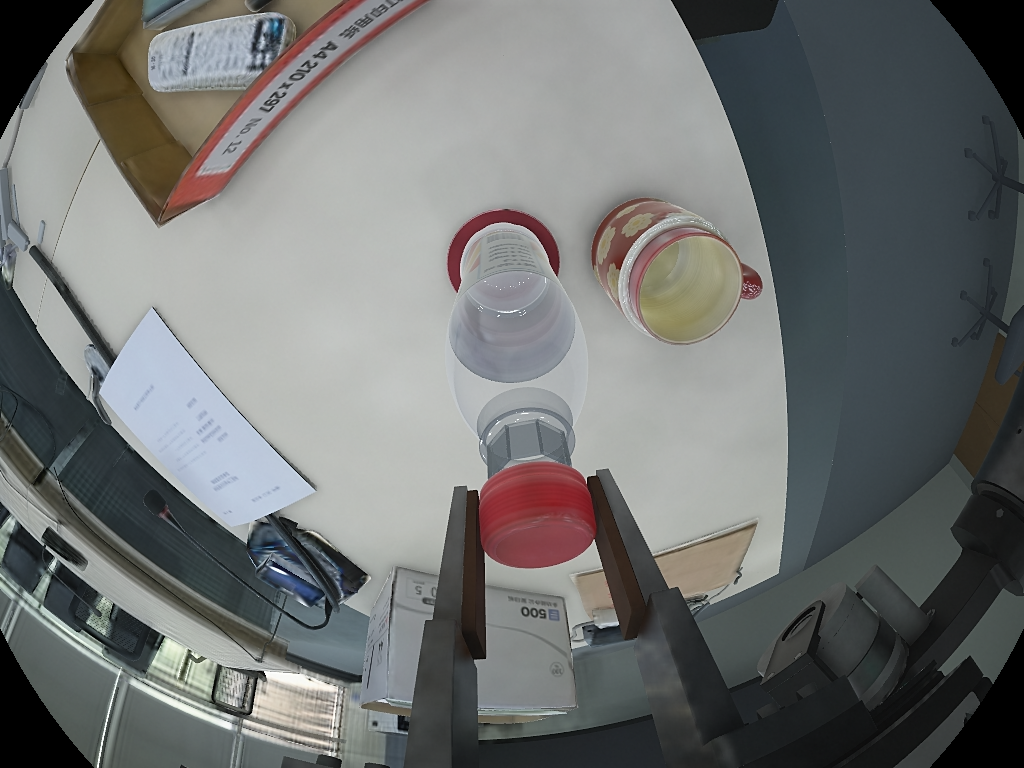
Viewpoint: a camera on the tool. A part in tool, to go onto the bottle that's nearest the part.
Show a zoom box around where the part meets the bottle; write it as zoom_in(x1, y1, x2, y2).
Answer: zoom_in(460, 370, 620, 530)
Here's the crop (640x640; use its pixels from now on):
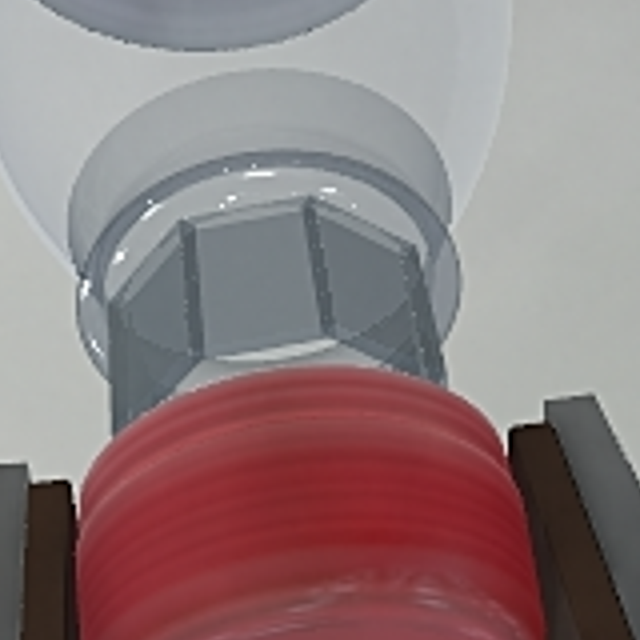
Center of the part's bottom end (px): (294, 498)
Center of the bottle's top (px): (289, 448)
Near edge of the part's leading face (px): (276, 363)
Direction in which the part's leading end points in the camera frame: [-0.07, -0.62, 0.78]
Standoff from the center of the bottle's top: 4 mm
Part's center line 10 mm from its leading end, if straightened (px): (308, 607)
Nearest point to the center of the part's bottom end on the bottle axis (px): (295, 492)
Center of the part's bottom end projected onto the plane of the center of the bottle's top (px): (288, 454)

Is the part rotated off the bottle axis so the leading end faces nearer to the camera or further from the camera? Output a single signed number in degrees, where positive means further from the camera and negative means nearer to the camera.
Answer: -3.8
